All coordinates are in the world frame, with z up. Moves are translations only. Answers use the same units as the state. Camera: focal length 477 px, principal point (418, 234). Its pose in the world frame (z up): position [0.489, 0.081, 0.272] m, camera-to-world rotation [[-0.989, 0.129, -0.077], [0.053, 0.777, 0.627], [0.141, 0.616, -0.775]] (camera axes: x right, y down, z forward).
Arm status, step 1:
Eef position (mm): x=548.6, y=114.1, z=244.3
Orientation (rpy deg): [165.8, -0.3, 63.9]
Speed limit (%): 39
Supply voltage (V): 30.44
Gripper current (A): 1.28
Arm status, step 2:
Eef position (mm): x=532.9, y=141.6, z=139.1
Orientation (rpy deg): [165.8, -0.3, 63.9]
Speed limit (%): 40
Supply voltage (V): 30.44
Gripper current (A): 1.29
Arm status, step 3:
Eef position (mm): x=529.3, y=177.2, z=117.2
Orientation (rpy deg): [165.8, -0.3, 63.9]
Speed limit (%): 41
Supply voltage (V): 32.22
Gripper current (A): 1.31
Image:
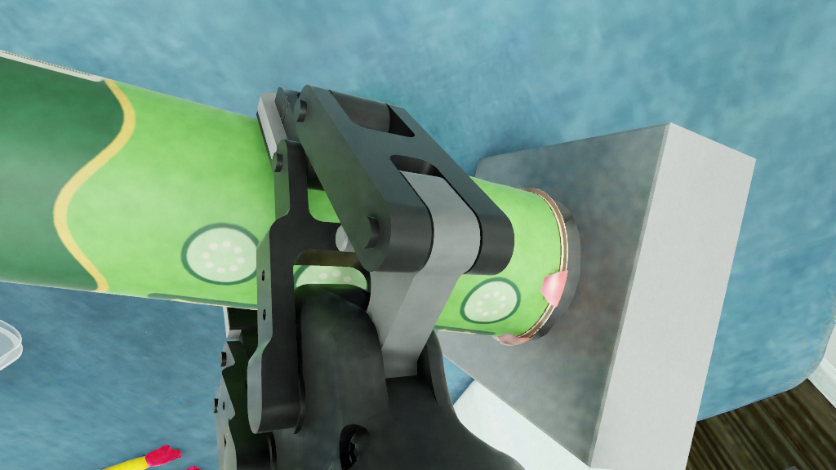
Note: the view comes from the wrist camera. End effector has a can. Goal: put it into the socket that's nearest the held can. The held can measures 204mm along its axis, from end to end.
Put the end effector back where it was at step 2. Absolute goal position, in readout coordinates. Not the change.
x=532.9, y=141.6, z=139.1

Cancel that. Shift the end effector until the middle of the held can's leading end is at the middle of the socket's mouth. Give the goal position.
x=514.4, y=196.4, z=101.8

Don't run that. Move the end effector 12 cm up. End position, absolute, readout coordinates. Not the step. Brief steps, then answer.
Now at x=529.3, y=177.2, z=117.2
Move by x=0.0, y=0.0, z=120.0
x: 529.3 + 0.0 = 529.3
y: 177.2 + 0.0 = 177.2
z: 117.2 + 120.0 = 237.2
Answer: x=529.3, y=177.2, z=237.2
